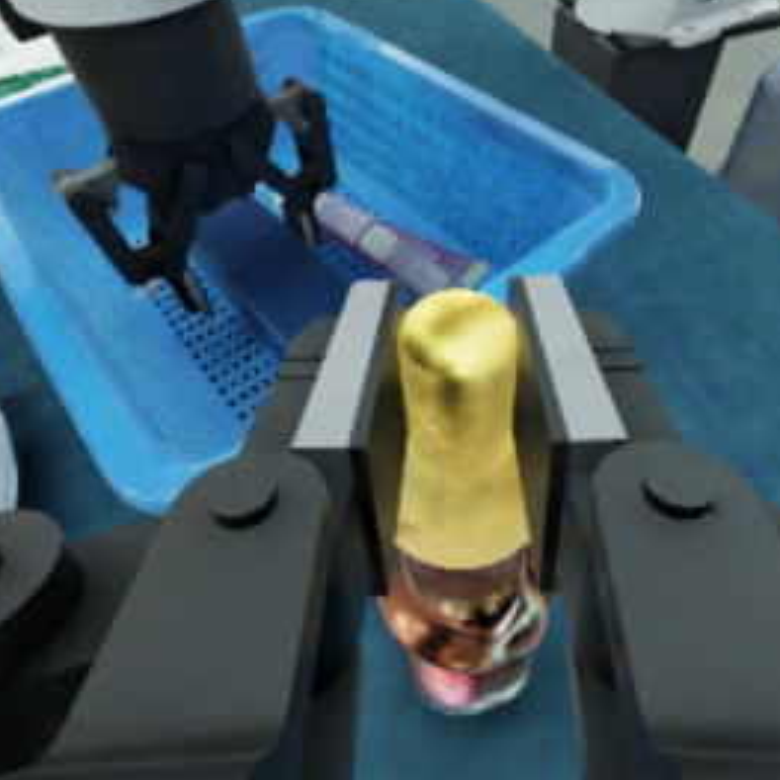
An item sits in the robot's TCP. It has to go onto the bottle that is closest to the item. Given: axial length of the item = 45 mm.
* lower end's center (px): (460, 478)
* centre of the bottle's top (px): (461, 527)
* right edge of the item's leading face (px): (550, 476)
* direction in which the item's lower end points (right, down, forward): [0.03, 0.60, 0.80]
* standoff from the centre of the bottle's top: 39 mm
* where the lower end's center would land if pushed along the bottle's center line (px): (462, 546)
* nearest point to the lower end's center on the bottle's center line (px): (459, 456)
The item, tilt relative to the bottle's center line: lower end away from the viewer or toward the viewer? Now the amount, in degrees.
0°
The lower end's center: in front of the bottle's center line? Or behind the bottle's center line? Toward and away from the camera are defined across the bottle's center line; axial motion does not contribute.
in front
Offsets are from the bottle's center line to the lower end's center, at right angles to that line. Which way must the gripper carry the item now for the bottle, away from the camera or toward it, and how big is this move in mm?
Away from the camera, 5 mm.
